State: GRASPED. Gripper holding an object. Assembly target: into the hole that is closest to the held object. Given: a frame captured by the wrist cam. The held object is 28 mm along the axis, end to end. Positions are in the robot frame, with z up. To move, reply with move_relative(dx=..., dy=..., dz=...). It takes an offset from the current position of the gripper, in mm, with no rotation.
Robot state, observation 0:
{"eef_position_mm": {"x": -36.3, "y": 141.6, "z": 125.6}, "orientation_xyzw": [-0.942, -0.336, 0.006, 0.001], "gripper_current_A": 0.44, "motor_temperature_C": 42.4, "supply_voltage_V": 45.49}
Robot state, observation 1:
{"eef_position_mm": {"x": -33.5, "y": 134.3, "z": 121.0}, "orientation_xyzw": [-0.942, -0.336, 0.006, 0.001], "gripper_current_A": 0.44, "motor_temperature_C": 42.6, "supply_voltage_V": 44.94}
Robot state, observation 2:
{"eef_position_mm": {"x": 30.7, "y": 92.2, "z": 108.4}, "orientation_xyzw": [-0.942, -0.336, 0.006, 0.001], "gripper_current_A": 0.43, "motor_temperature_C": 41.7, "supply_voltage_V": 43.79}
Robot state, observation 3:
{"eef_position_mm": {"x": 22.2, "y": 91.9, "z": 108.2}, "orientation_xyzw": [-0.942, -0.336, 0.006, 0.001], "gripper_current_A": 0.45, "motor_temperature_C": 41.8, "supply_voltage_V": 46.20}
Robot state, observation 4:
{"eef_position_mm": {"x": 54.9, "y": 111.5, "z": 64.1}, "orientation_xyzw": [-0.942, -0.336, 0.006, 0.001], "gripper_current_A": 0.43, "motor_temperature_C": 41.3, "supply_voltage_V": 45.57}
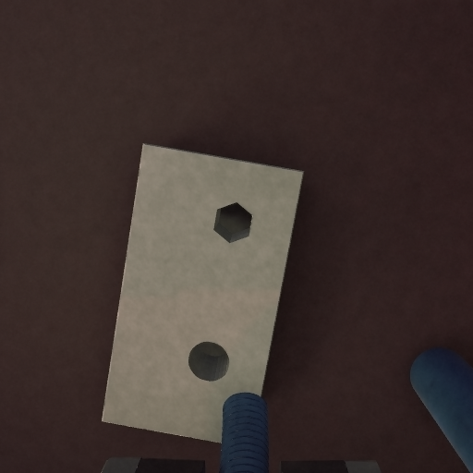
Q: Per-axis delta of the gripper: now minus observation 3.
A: {"x": 32.7, "y": 19.6, "z": -44.1}
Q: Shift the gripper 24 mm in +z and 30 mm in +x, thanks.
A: move_relative(dx=30.0, dy=0.0, dz=24.0)
